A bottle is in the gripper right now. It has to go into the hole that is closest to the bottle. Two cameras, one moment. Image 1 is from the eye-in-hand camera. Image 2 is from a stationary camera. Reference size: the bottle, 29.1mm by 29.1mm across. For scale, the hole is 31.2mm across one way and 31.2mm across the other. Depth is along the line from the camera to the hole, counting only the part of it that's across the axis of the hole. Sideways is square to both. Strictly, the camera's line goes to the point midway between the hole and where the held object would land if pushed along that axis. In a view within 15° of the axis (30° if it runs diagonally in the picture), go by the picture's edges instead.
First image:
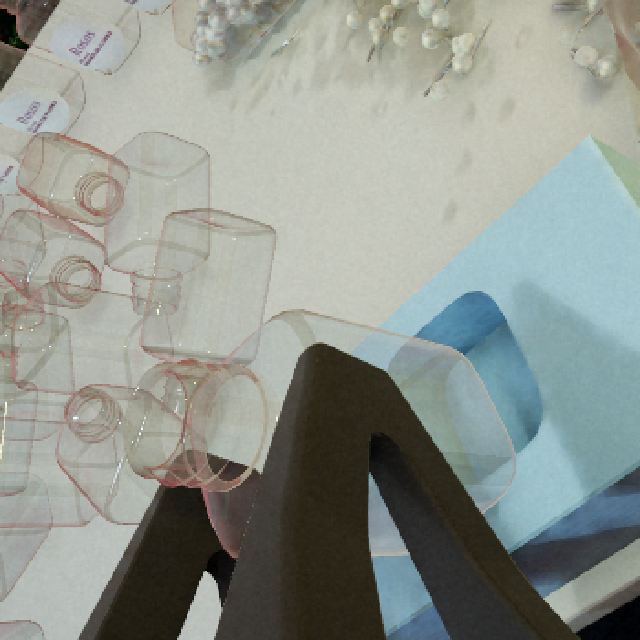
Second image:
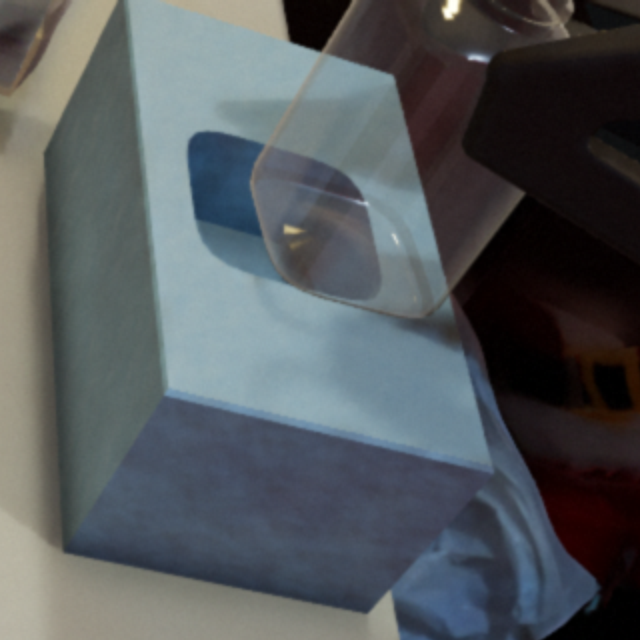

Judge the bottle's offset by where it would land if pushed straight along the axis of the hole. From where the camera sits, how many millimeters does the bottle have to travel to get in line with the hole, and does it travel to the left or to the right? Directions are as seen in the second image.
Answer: 9.5 mm, to the left
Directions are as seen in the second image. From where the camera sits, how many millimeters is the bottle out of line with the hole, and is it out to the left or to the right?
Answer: 9.5 mm, to the right
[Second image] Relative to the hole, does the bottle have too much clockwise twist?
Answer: No.
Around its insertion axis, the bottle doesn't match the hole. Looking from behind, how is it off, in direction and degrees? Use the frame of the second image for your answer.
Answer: Counter-clockwise by 2°
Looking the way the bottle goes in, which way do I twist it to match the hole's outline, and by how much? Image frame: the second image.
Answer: Clockwise, 2°
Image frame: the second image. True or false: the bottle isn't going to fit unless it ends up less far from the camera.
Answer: False
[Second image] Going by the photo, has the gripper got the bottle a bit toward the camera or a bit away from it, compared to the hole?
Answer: A bit toward the camera, 2.5 mm.
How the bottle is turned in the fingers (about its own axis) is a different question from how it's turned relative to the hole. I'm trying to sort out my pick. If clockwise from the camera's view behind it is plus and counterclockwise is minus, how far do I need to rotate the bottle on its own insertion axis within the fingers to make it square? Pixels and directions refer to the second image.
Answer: 3°
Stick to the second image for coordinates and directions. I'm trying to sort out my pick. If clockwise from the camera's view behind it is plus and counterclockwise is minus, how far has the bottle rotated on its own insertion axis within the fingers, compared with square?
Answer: -3°
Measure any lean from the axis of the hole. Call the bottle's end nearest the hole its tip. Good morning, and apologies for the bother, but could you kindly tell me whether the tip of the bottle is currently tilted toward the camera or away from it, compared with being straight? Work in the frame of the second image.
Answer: Toward
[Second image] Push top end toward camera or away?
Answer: toward
